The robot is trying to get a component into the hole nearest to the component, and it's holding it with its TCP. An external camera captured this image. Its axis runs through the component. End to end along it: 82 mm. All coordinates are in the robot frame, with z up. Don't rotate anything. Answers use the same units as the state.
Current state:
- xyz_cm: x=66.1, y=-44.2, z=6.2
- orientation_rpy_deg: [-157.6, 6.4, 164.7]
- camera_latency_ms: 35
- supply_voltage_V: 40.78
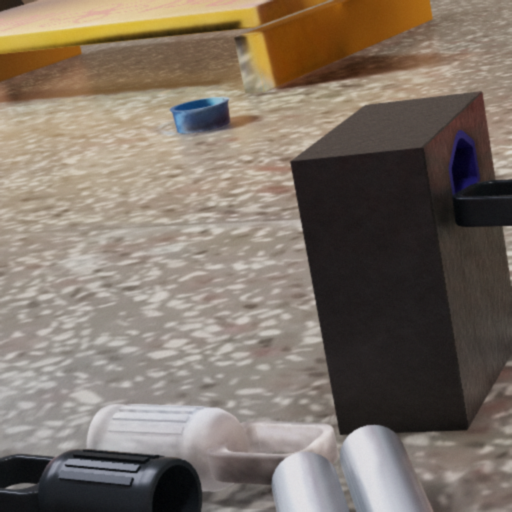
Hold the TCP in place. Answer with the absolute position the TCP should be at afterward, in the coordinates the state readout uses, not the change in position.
x=66.1, y=-44.2, z=6.2
